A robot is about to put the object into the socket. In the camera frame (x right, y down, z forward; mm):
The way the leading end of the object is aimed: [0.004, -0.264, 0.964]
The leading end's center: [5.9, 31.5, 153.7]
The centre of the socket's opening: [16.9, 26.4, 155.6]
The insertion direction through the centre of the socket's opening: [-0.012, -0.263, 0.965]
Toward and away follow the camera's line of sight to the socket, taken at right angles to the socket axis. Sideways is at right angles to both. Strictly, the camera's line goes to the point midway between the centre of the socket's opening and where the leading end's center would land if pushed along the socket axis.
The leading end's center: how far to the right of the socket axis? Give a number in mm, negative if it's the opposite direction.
-12
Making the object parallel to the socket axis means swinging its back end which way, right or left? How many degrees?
0.9° right
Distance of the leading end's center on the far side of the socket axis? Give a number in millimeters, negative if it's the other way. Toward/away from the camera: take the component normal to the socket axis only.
2
